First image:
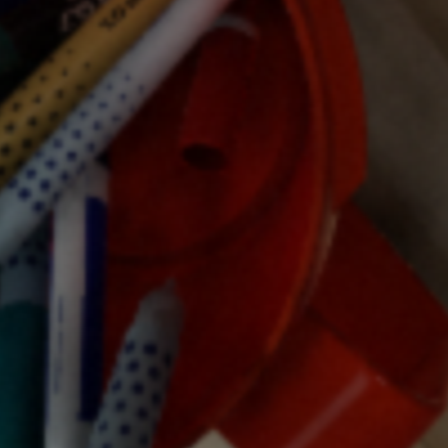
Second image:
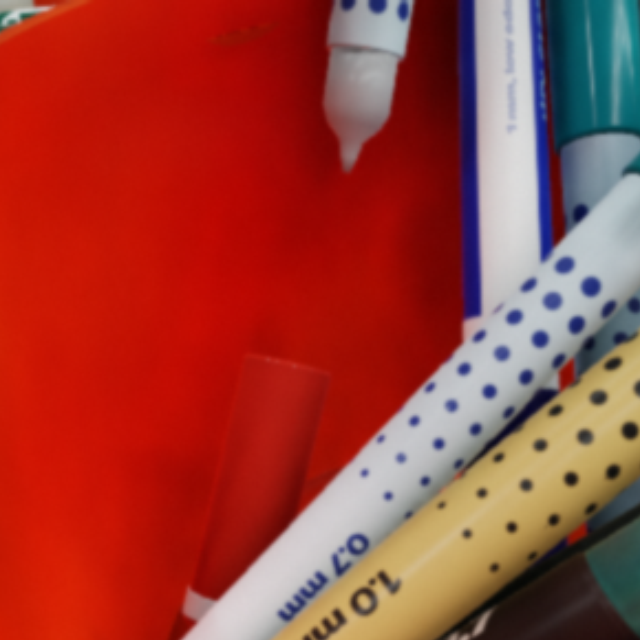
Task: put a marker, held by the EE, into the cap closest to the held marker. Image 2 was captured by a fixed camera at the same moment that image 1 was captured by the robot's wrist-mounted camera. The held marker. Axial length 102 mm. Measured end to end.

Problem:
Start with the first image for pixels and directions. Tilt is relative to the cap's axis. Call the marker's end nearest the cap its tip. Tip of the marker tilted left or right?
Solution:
Right
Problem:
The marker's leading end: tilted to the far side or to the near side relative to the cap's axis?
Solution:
far side
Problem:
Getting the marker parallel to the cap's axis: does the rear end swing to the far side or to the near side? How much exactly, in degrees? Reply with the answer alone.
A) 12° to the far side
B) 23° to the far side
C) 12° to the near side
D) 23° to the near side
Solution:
A
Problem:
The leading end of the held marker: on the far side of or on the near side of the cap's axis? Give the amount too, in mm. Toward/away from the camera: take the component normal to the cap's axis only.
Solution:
far side, 3 mm
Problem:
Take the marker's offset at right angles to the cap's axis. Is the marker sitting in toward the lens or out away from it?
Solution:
out
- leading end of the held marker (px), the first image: (173, 276)
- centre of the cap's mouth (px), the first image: (203, 157)
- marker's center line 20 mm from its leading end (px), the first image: (146, 363)
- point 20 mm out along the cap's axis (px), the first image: (183, 243)
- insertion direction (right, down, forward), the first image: [0.23, -0.78, 0.57]
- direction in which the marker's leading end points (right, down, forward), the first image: [0.27, -0.64, 0.72]
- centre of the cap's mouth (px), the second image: (287, 363)
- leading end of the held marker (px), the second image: (346, 172)
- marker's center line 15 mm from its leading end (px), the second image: (364, 53)
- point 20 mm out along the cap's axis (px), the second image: (323, 212)
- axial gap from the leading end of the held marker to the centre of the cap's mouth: 26 mm
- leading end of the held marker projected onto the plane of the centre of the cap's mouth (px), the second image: (300, 367)
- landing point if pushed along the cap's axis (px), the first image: (200, 163)
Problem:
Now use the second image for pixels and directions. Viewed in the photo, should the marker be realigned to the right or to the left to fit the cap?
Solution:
Left
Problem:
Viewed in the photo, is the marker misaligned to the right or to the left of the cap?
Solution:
Right
